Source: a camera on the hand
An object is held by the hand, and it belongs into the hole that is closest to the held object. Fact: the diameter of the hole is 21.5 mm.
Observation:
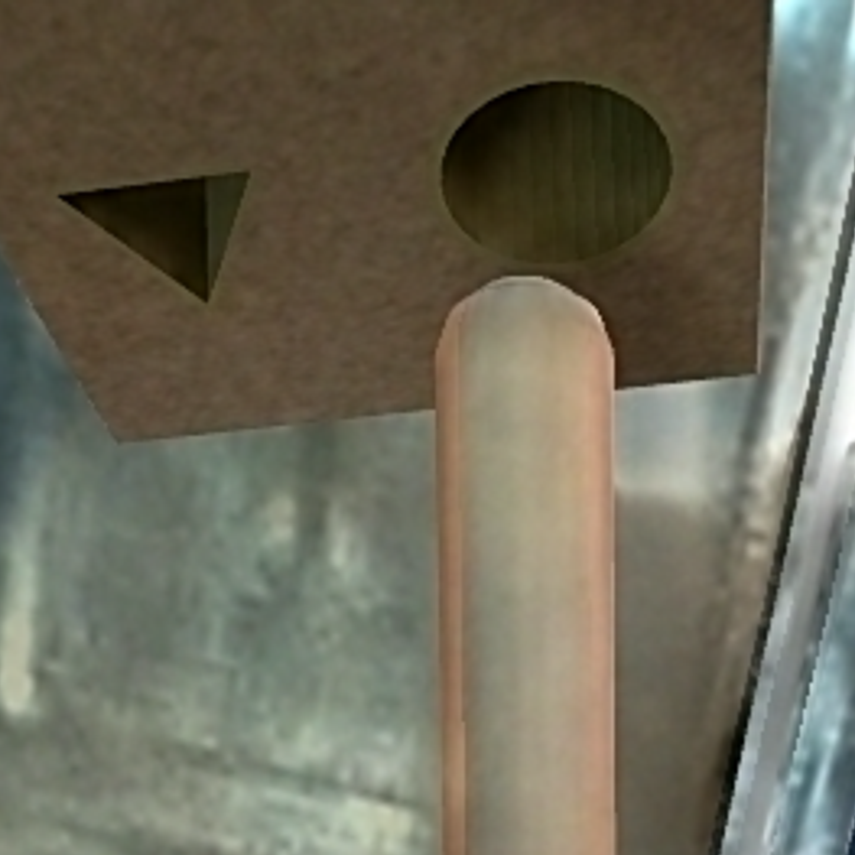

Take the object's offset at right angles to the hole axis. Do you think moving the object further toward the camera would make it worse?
Yes

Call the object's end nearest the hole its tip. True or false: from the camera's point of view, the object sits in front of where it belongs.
True

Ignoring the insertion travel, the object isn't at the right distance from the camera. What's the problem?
It's too close to the camera.

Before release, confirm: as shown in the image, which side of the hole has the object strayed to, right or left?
Left

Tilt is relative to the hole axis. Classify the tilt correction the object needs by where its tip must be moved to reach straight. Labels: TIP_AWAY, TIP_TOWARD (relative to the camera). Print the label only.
TIP_AWAY

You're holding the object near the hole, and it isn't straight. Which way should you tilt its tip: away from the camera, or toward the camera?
away

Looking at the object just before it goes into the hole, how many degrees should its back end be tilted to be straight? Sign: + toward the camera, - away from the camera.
+14°

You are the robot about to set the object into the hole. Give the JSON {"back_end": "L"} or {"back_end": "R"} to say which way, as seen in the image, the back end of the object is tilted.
{"back_end": "L"}

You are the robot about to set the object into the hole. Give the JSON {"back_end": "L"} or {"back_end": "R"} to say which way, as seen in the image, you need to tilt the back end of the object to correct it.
{"back_end": "R"}
